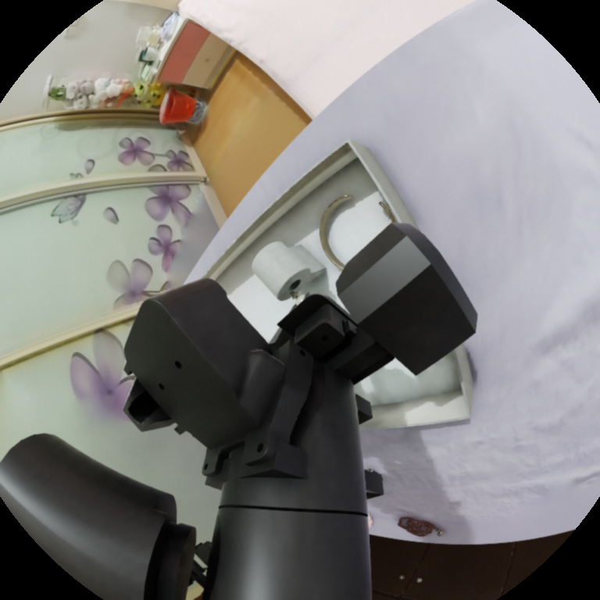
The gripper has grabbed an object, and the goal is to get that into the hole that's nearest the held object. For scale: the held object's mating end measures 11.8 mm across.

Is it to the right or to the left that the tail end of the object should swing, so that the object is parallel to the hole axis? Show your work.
Leading end at [291, 292]
10 mm back along its center line: [300, 299]
If it were straight, that would be at [299, 300]
The difference has a component of 1.6 px to the right
At about 1.24 px/mm, that's 1.6 / 1.24 = 1.3 mm
Its tail end leans asin(1.3 / 10) = 7° that way, so its leading end points to the left
So: Left
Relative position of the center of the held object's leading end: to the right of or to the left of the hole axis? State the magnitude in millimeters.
5.9 mm left
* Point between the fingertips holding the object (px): [305, 303]
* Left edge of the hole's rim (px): [289, 290]
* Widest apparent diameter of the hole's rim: 16 px
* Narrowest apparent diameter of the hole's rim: 6 px
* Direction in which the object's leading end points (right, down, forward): [-0.75, -0.61, 0.26]
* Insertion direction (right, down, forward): [-0.65, -0.69, 0.31]
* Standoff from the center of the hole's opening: 1.3 mm
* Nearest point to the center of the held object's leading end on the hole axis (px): [295, 286]
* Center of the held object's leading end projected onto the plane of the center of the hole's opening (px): [290, 291]
